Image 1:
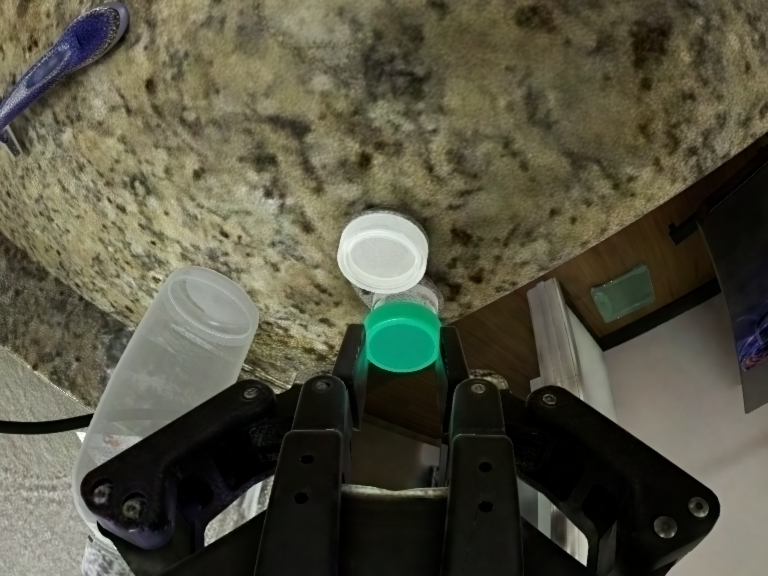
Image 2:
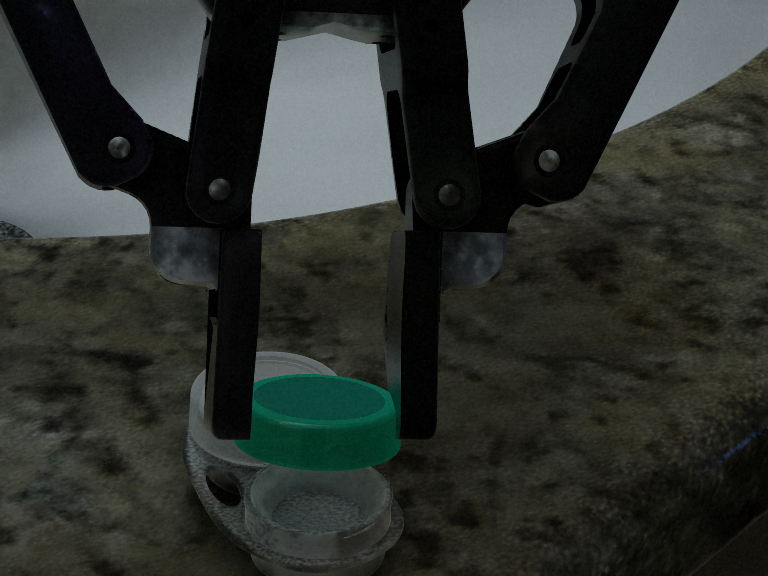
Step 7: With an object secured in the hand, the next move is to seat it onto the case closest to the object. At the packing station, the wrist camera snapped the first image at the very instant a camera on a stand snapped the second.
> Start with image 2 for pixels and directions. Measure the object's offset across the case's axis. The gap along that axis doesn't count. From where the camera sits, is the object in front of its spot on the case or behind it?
behind
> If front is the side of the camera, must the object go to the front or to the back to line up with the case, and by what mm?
To the front, 1.7 mm.
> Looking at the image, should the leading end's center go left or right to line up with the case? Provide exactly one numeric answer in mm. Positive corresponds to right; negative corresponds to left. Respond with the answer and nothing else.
0.3
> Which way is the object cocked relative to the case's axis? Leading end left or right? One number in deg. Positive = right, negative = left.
-3
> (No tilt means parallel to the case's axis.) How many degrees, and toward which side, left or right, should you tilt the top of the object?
3 degrees, left
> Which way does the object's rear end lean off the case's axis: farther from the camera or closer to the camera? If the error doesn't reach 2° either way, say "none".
Farther
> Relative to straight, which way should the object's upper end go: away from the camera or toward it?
Its upper end should go toward the camera.
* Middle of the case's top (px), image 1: (404, 314)
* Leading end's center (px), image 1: (402, 332)
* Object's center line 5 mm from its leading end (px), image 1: (401, 341)
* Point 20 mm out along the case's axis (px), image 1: (400, 356)
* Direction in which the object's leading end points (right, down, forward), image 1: [0.06, -0.59, 0.80]
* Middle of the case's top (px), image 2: (317, 492)
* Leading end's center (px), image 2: (316, 442)
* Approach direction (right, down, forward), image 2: [-0.02, 0.87, 0.48]
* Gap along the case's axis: 10.0 mm
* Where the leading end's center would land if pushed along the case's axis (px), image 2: (316, 487)
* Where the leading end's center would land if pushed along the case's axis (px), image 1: (404, 311)
